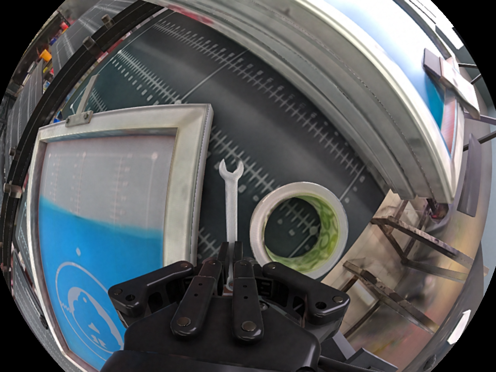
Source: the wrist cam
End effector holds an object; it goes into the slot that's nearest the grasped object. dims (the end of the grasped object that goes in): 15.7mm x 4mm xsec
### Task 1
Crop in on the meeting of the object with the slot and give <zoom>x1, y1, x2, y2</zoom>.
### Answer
<zoom>200, 230, 300, 330</zoom>
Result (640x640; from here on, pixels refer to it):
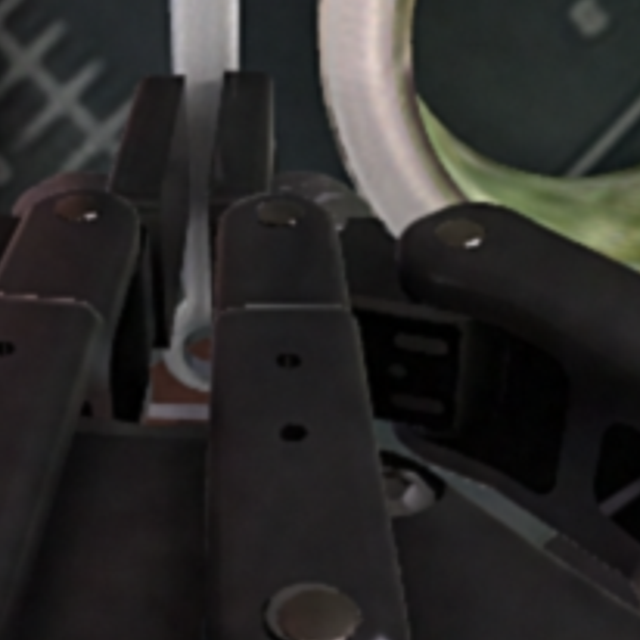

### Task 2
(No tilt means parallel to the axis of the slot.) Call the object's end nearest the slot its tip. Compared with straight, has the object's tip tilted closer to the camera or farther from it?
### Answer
Farther from the camera.

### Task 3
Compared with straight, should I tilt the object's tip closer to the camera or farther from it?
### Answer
Closer to the camera.

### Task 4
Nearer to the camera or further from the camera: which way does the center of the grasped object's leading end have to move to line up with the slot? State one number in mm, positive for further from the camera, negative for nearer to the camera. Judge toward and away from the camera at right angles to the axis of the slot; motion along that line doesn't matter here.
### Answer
10.6

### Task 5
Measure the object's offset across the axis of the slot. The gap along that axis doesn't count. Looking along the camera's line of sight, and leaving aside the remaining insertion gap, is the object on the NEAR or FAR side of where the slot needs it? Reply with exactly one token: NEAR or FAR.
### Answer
NEAR

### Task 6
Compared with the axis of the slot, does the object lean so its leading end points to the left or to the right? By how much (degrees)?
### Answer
right, 0.2 deg
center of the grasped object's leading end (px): [214, 384]
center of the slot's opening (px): [189, 411]
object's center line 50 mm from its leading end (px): [206, 105]
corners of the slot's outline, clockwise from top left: [143, 403], [239, 406], [238, 419], [139, 416]
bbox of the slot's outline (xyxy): [139, 403, 239, 419]
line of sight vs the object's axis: 52.6 deg
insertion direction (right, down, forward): [0.01, 0.99, -0.10]
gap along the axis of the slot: 10.8 mm
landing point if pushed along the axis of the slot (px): [217, 441]
